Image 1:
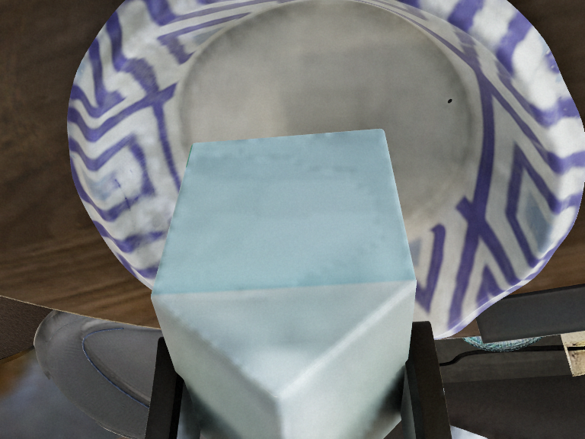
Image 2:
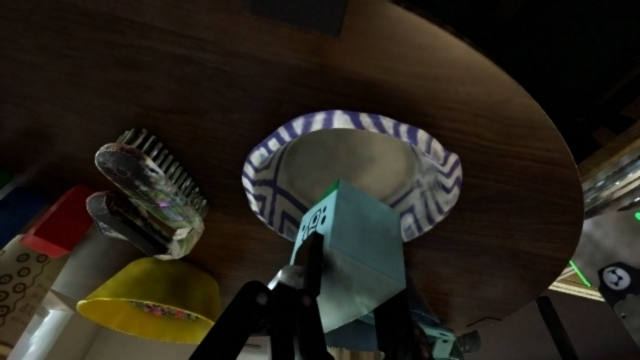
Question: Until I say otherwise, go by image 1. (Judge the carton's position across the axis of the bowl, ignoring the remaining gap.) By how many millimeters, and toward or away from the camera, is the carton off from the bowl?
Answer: 4.5 mm toward the camera.
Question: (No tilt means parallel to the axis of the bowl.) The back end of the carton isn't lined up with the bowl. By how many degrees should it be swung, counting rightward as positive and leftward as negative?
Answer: -6°
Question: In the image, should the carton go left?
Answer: No
